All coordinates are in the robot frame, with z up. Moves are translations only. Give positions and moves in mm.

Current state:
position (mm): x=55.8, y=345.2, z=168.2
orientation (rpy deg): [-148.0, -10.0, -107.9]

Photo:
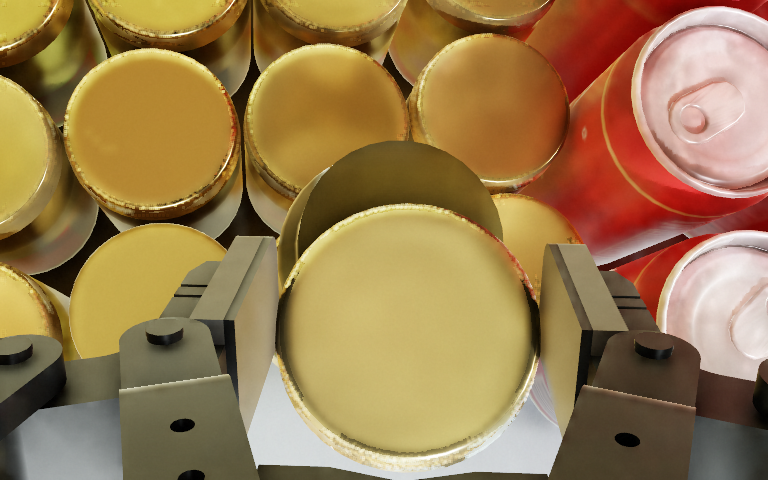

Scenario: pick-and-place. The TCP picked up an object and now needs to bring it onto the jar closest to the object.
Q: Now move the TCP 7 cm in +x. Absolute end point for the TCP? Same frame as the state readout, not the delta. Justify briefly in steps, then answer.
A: Now at x=55.8, y=345.2, z=168.2
Move by x=70.0, y=0.0, z=0.0
x: 55.8 + 70.0 = 125.8
y: 345.2 + 0.0 = 345.2
z: 168.2 + 0.0 = 168.2
Answer: x=125.8, y=345.2, z=168.2
